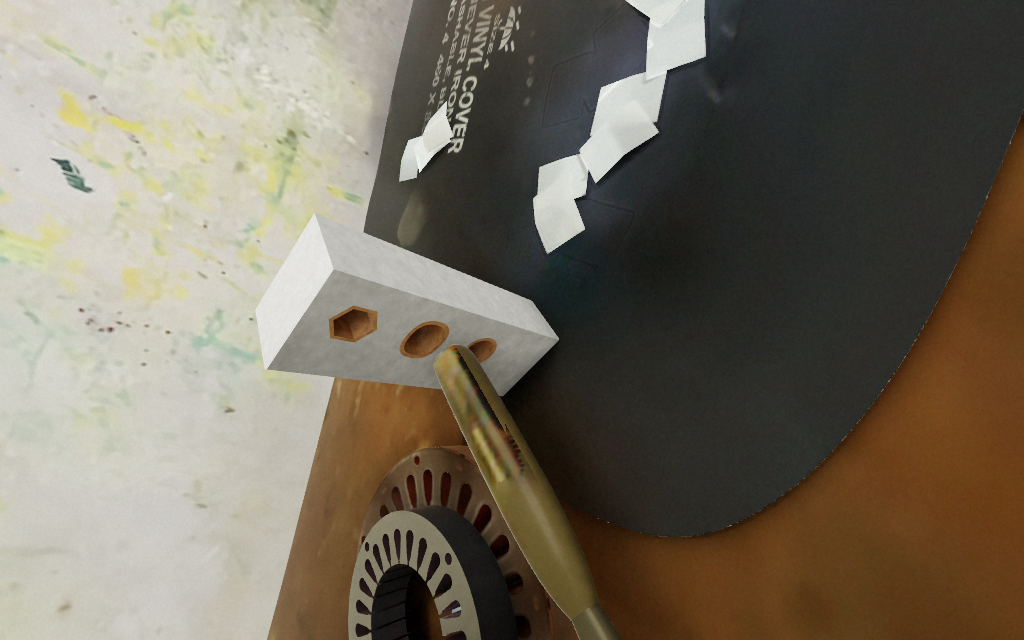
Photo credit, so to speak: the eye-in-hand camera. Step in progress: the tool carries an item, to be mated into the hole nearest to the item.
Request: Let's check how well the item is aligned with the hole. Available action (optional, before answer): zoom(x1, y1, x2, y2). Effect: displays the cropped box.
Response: zoom(310, 230, 540, 460)
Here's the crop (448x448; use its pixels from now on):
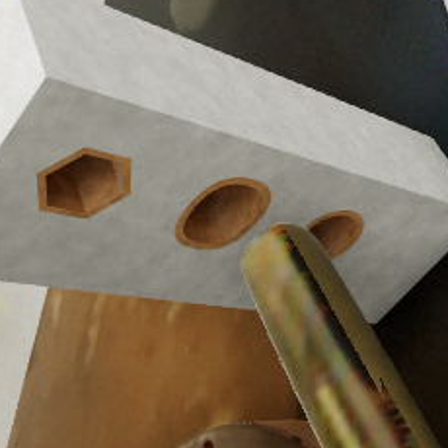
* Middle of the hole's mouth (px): (223, 214)
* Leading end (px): (271, 241)
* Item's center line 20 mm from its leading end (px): (326, 345)
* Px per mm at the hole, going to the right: 6.2
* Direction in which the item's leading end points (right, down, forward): [-0.46, -0.69, 0.56]
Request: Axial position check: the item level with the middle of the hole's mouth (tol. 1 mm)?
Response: No
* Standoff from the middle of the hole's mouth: 11.2 mm
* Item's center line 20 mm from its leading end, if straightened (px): (323, 346)
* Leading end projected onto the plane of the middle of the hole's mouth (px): (246, 190)
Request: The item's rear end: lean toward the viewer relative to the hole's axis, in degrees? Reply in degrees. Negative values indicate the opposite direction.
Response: -1
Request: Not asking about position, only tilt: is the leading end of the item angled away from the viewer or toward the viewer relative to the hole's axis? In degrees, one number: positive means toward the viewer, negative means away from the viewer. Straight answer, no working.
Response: 1
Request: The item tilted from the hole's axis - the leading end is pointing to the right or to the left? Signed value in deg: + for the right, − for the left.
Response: -1
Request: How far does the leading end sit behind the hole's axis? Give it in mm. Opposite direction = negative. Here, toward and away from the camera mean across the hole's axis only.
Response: -3.2
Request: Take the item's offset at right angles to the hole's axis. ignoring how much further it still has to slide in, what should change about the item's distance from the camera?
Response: make it farther
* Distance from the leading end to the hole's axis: 5.9 mm
